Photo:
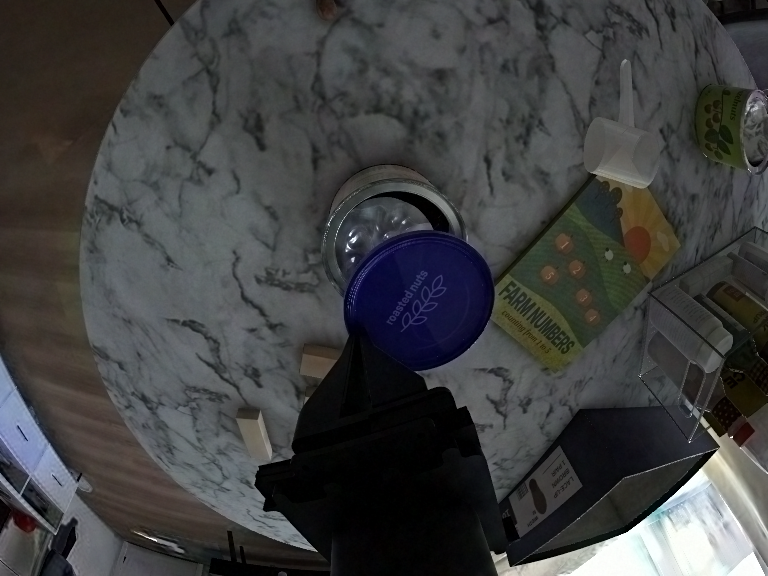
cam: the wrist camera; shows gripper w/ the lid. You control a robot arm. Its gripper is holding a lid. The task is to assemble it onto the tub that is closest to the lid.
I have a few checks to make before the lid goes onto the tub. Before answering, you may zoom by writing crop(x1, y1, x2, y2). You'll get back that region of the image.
crop(230, 150, 540, 460)
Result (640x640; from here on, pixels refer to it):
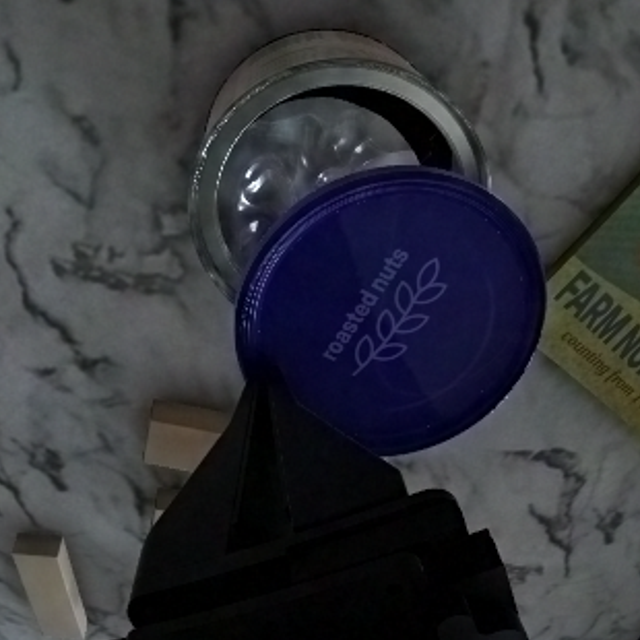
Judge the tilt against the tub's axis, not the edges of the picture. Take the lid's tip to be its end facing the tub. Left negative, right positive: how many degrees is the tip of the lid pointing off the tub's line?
-4.1°
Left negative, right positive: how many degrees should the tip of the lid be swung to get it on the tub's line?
4.1°
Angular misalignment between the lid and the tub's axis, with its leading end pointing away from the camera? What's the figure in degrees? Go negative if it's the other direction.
2.4
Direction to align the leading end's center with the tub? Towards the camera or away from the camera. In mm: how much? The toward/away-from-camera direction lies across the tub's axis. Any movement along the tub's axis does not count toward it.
29.0 mm towards
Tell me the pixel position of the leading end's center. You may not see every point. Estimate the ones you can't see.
[392, 318]
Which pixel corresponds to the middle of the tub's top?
[343, 211]
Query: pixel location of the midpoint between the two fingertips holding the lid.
[271, 388]
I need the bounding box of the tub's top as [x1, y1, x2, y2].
[188, 57, 492, 341]
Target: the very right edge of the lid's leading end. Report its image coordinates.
[538, 267]
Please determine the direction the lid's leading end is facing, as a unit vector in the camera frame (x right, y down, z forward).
[-0.13, -0.41, 0.90]
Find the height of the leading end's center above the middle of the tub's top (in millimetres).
13.9
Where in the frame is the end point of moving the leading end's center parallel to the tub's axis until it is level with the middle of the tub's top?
[384, 294]
